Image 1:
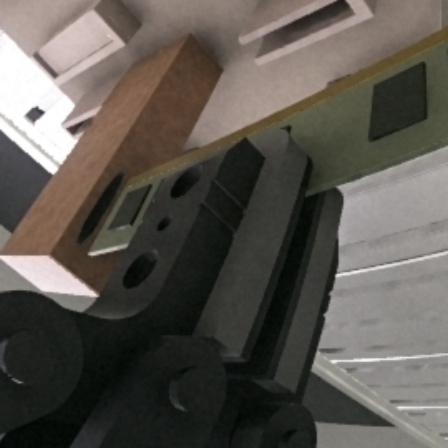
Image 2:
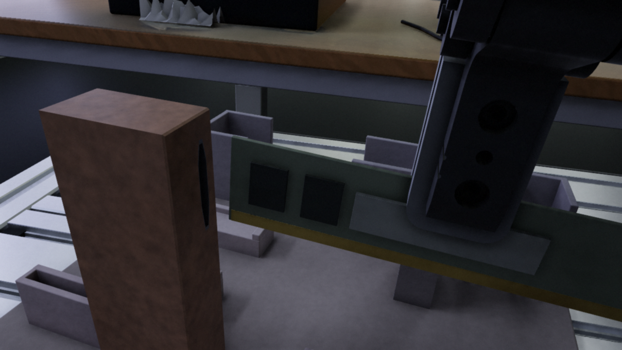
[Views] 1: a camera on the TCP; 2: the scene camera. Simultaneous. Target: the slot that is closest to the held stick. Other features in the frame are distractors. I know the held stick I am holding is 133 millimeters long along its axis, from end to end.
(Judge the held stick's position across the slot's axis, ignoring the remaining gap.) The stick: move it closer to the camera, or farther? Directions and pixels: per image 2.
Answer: Farther

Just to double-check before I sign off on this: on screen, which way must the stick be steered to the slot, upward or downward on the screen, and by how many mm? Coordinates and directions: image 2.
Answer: Downward, 3.6 mm

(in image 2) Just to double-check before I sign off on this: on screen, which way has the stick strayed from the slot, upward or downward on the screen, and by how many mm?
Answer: Upward, 3.6 mm

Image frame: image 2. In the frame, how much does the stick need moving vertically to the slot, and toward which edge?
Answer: 3.6 mm, toward the bottom edge

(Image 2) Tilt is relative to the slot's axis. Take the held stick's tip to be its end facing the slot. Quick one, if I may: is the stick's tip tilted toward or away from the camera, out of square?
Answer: Toward
